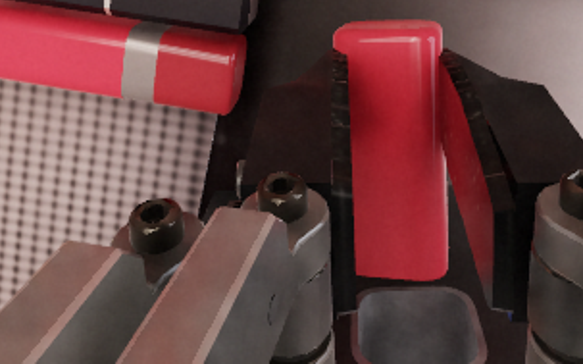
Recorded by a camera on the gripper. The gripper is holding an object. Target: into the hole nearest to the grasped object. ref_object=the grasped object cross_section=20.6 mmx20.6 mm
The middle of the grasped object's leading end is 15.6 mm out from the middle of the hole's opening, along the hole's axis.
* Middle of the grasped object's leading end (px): (395, 253)
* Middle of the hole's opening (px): (415, 325)
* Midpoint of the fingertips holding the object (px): (386, 59)
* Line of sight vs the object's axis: 65°
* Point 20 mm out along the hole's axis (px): (411, 232)
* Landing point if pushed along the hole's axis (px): (398, 324)
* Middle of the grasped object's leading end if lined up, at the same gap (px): (412, 253)

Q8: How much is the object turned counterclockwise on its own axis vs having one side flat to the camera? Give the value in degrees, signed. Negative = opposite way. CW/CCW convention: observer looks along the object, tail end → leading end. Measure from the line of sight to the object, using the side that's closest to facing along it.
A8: -6

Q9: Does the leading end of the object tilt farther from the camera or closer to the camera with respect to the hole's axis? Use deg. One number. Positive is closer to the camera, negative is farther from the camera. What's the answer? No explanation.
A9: 6

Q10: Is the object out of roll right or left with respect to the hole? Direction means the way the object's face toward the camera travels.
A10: Left

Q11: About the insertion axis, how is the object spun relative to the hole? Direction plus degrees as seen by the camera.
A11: CW 9°

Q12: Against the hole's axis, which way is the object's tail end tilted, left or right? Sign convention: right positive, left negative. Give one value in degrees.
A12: 1

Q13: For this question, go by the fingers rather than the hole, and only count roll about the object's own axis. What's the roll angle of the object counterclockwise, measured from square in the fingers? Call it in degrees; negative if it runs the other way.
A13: -10
